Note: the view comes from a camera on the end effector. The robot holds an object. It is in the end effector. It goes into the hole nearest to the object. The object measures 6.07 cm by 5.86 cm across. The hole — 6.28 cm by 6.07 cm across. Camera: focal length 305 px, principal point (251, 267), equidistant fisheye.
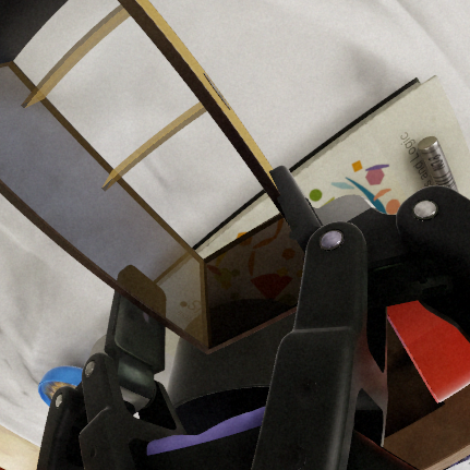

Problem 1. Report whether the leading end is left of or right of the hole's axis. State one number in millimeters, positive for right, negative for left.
-9.8

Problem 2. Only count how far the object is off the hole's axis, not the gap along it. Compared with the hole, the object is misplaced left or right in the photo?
Left

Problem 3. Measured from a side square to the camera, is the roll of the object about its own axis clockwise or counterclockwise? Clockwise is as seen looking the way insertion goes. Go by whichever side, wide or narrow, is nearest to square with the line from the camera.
clockwise

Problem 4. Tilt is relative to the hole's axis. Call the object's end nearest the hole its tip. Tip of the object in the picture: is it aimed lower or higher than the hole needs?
higher

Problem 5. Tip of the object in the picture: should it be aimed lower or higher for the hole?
lower

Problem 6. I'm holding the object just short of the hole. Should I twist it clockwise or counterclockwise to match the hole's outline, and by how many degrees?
Counterclockwise, 2 degrees.

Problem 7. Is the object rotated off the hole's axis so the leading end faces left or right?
left

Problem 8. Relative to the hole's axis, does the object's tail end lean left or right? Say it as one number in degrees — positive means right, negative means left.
8

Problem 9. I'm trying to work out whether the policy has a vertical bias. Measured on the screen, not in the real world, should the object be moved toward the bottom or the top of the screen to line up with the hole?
Bottom

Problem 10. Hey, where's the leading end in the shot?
(257, 274)

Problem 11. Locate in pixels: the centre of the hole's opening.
(391, 393)

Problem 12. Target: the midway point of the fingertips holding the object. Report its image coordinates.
(210, 230)

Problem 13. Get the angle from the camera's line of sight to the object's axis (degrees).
50

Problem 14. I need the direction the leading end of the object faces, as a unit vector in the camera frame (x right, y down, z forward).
[0.52, 0.58, 0.62]

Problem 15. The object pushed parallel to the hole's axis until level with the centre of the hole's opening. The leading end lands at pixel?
(377, 390)
